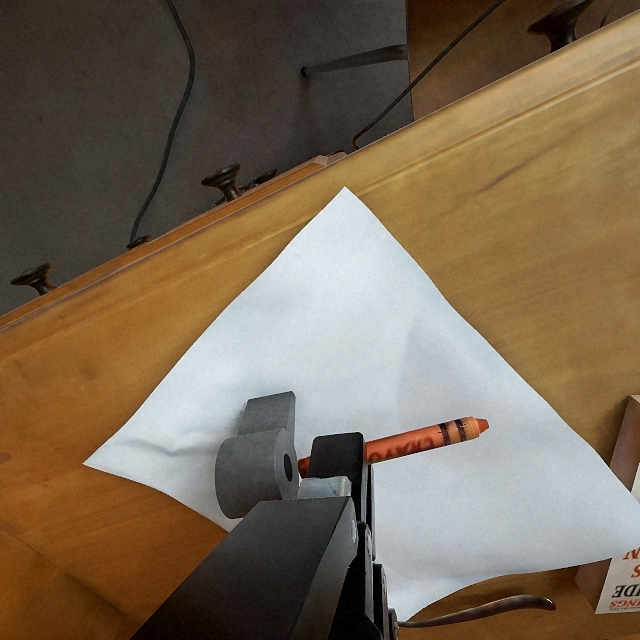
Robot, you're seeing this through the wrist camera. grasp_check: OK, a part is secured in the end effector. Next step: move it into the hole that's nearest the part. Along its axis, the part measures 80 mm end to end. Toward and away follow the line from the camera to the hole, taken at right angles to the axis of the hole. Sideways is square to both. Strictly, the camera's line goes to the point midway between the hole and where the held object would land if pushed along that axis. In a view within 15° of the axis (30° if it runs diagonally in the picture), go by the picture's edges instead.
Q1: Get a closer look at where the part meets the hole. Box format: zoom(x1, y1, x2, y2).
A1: zoom(240, 430, 340, 530)
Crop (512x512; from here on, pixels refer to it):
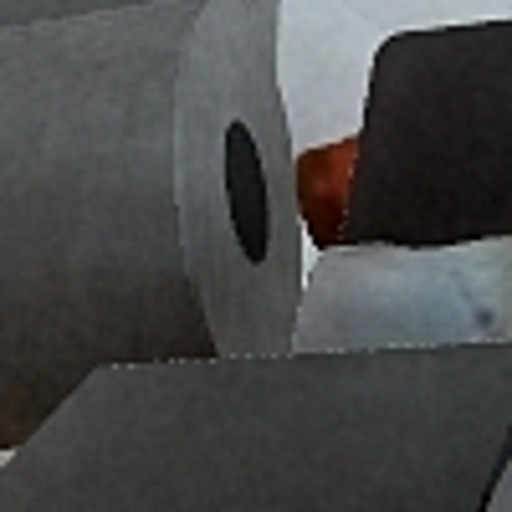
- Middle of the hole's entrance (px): (247, 191)
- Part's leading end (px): (309, 204)
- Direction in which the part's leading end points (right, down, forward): [-0.96, 0.27, 0.09]
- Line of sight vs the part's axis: 76°
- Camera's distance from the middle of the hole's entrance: 16.6 cm
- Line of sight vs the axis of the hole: 73°
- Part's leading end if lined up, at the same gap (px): (318, 180)
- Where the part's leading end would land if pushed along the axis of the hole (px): (236, 216)
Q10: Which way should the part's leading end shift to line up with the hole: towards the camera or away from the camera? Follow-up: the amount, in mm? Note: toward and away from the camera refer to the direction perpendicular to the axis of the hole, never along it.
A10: Away, 3.7 mm
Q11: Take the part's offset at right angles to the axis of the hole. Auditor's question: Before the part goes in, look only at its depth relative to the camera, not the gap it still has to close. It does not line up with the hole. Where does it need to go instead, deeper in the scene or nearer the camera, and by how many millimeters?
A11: Deeper in the scene, 3.7 mm
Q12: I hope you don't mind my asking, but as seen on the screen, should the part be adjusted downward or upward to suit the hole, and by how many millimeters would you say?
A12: Upward, 1.8 mm
